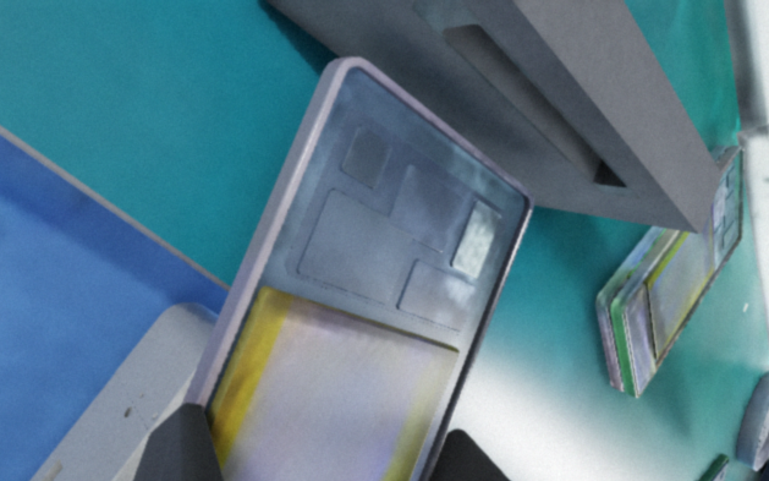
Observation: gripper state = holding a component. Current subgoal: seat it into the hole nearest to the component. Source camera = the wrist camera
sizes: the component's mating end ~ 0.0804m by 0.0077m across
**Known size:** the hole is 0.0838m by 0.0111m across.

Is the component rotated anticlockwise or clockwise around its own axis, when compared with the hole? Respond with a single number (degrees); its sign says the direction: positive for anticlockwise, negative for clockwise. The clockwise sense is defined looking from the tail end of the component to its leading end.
1
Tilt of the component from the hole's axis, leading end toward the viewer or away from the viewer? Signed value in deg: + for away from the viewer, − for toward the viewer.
1
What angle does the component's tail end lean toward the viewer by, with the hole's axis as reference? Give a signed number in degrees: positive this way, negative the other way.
1
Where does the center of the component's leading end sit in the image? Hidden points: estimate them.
(454, 136)
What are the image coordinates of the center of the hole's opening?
(550, 123)
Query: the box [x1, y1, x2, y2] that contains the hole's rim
[437, 23, 628, 188]
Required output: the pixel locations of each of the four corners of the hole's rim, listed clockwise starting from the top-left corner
(437, 29), (477, 23), (628, 188), (594, 183)
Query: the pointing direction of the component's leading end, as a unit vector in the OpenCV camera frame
[0.38, -0.92, 0.07]
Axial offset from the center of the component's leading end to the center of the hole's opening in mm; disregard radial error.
12.3 mm
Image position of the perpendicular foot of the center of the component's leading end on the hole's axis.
(533, 166)
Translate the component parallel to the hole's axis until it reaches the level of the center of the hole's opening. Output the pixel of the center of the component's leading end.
(471, 93)
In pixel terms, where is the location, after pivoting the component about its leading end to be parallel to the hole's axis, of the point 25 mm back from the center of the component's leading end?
(419, 224)
